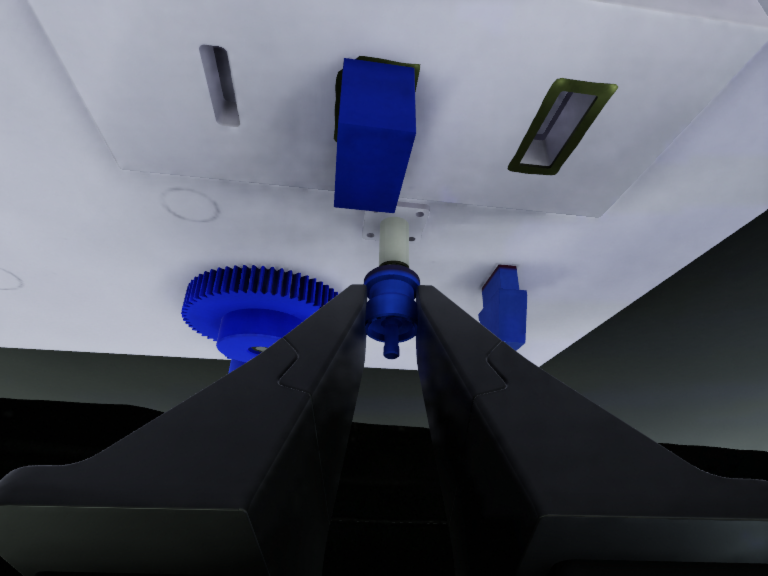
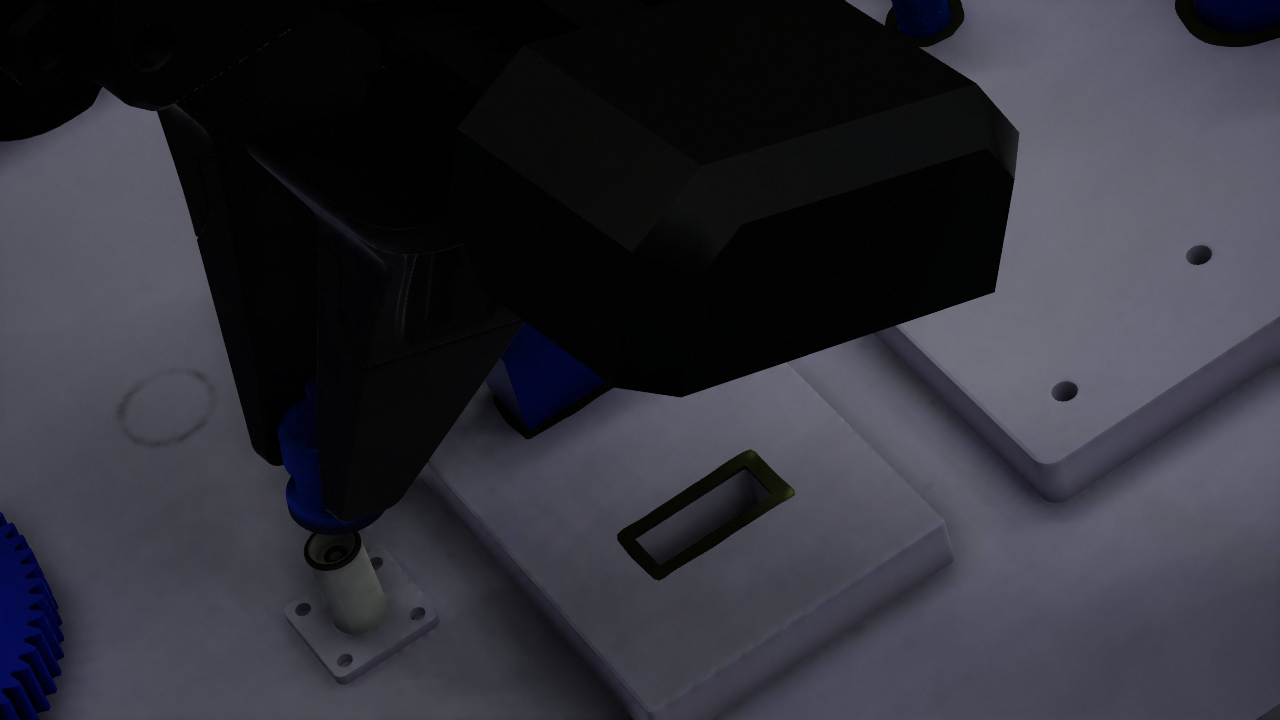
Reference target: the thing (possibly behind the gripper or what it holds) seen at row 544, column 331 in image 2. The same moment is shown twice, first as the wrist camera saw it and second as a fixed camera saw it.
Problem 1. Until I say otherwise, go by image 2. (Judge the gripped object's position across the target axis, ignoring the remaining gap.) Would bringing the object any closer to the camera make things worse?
No
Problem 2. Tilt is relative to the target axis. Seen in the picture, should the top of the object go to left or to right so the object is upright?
left
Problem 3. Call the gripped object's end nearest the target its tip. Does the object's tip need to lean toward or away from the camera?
It needs to lean away from the camera.
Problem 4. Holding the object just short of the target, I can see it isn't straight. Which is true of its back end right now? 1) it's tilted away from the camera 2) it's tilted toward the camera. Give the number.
1
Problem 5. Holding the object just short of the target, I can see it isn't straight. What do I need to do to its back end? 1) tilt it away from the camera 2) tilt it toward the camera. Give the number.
2
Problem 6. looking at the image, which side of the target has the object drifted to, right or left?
right
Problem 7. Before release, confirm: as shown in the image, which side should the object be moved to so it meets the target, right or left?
Left
